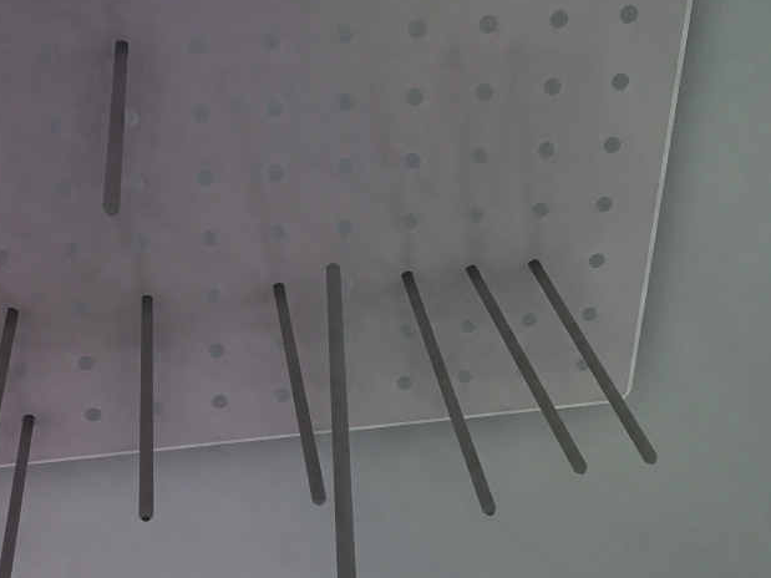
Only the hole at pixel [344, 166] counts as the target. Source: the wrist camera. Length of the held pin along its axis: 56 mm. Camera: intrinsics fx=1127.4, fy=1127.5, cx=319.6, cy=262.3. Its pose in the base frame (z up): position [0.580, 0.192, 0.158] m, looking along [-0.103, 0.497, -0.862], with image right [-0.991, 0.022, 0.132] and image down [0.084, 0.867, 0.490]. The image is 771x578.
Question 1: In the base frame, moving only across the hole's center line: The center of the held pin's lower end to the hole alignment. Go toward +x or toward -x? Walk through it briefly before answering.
Move to the right ≈ 5.3 mm, along [-0.97, -0.26, 0.00]
Move away from the viewer ≈ 4.4 mm, along [-0.26, 0.97, 0.00]
x: 5.3 × -0.97 + 4.4 × -0.26 = -6.3 mm
Answer: -x

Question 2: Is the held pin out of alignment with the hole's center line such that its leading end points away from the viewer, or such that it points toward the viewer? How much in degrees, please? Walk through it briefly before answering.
Leading end at x=333, y=265
30 mm back along its center line: x=342, y=476
If it were straight, that would be at x=378, y=424
The difference has a component of 45.4 px away from the viewer
At about 8.2 px/mm, that's 45.4 / 8.2 = 5.5 mm
Its back end leans asin(5.5 / 30) = 11° that way, so its leading end points toward the viewer
Answer: 11° toward

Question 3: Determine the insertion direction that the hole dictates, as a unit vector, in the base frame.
[0.00, 0.00, -1.00]

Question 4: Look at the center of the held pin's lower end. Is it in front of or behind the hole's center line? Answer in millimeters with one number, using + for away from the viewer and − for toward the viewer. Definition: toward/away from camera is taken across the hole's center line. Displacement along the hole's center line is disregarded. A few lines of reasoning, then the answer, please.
Leading end at x=333, y=265, hole at x=344, y=166
Gap along the axis ≈ 32.7 mm
Pushed straight in, it lands at x=300, y=151
Its miss has a component of 28.3 px toward the viewer
Scale that way ≈ 6.39 px/mm
Offset = 28.3 / 6.39 = 4.4 mm
Answer: -4.4

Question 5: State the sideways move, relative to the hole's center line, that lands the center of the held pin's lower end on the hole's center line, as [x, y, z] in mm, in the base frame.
[-6.2, 2.9, 0.0]

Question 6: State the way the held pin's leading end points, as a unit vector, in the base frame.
[-0.11, -0.22, -0.97]
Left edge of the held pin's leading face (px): x=326, y=266
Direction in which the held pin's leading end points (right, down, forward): [-0.02, -0.68, 0.74]
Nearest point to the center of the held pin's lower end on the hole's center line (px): x=385, y=282
